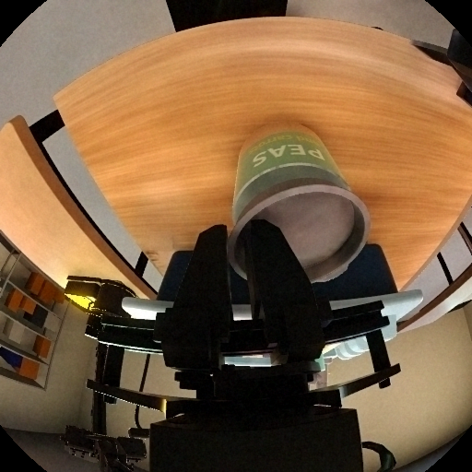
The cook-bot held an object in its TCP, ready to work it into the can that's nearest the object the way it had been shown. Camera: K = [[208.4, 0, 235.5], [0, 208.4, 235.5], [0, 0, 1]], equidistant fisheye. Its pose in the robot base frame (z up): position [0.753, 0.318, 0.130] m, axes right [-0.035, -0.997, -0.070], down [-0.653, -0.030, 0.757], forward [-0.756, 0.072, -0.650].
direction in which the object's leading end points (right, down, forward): [-0.04, -0.72, 0.69]
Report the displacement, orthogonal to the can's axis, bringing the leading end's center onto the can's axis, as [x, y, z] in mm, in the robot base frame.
[0.1, 0.2, 0.0]
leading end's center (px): [297, 232]
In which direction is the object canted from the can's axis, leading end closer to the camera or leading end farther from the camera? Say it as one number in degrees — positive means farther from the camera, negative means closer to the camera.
1
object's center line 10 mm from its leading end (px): [302, 248]
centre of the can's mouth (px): [294, 218]
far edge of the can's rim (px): [300, 252]
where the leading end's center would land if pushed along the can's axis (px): [295, 218]
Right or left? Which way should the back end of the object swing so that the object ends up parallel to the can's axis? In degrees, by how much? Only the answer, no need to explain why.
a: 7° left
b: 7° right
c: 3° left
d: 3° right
a
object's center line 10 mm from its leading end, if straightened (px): [300, 249]
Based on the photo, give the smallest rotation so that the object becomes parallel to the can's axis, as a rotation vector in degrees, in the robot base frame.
[-6, -3, 0]
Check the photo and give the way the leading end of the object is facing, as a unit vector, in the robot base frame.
[-0.05, 0.11, -0.99]
